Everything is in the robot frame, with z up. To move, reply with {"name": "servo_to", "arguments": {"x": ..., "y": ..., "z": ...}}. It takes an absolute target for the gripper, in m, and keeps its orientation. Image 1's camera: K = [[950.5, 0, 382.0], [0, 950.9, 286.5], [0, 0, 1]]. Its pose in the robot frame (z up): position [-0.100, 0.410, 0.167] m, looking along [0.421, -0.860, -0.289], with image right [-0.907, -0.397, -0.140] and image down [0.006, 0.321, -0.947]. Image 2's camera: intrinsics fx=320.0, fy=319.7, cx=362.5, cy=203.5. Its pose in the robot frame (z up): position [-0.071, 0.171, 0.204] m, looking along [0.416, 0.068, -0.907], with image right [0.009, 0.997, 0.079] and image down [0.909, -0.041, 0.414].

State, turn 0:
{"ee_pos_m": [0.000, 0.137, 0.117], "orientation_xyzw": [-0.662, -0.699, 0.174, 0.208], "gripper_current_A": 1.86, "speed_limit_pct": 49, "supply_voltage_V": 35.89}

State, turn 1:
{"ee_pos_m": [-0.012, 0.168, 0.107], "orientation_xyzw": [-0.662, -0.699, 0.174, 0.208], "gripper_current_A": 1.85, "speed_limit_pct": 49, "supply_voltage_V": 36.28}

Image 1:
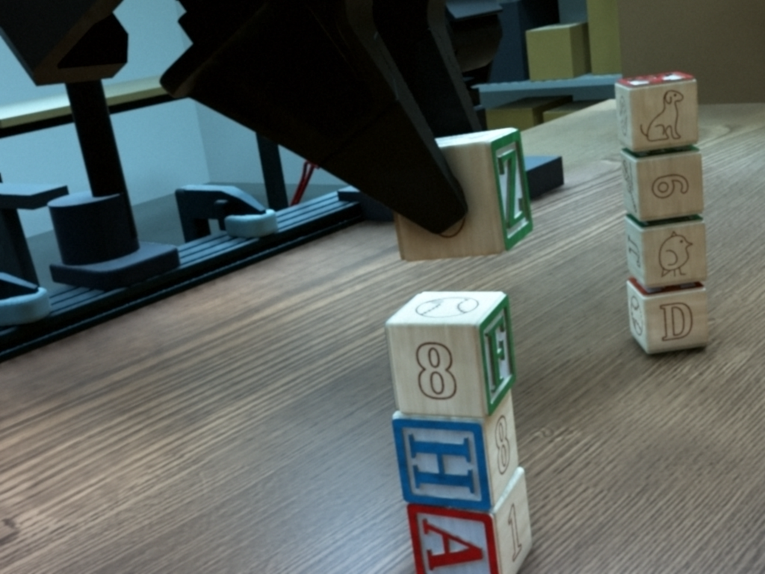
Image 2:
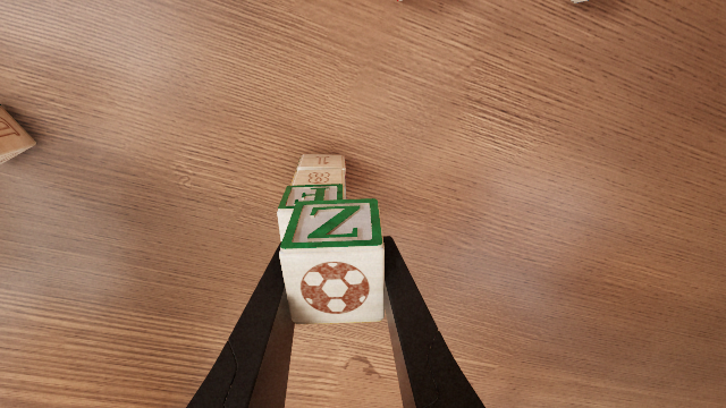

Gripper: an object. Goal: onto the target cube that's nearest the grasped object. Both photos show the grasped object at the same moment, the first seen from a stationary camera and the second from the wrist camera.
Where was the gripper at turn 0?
[0.000, 0.137, 0.117]
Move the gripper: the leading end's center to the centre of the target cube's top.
{"name": "servo_to", "arguments": {"x": 0.002, "y": 0.156, "z": 0.085}}
